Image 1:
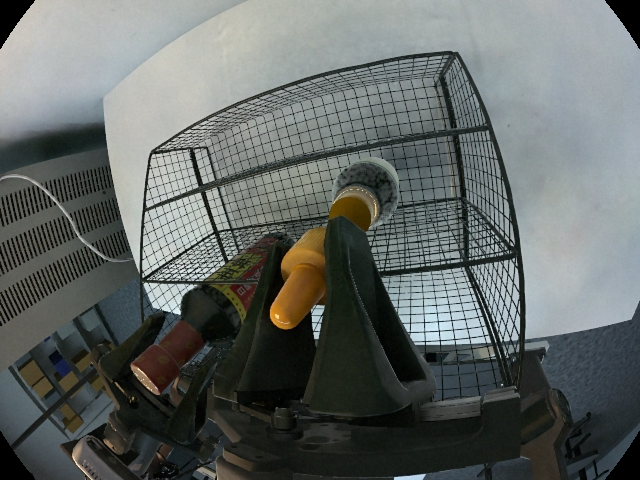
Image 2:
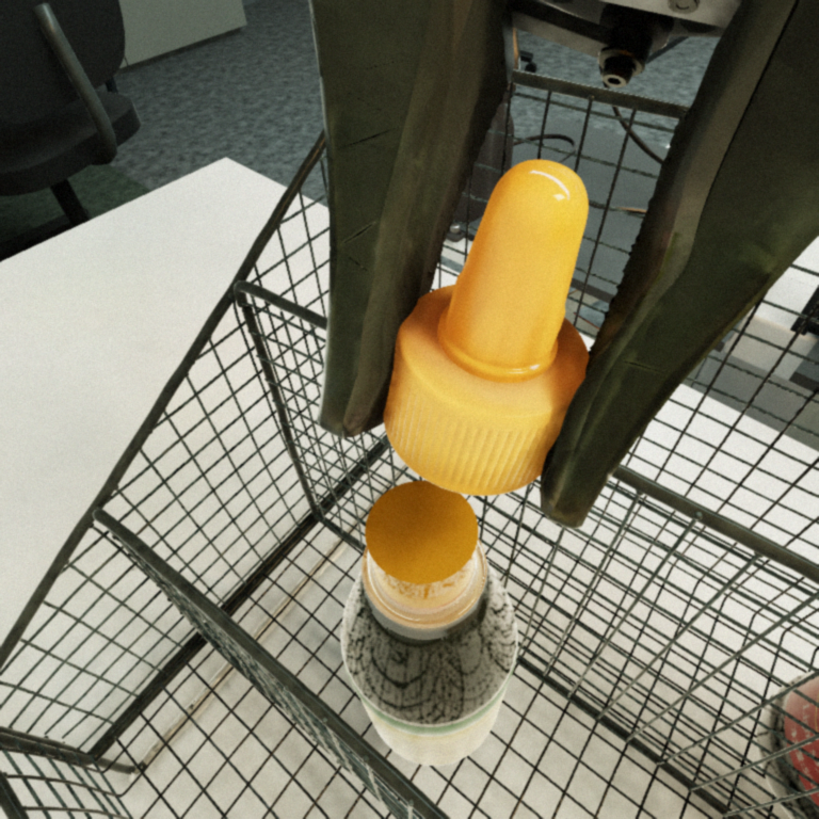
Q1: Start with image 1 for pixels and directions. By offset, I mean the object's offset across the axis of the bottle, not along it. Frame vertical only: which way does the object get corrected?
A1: Toward the top
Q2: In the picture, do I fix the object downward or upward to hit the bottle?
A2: Fix it upward in the picture.
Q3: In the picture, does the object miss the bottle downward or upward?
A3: It misses downward in the picture.
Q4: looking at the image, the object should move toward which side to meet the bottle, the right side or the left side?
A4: the right side
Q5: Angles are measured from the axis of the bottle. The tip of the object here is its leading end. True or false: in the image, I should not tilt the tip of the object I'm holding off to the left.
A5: False
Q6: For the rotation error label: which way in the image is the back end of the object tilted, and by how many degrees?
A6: Left, 6°
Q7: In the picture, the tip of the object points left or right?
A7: right
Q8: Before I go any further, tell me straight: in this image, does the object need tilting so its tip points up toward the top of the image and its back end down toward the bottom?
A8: No
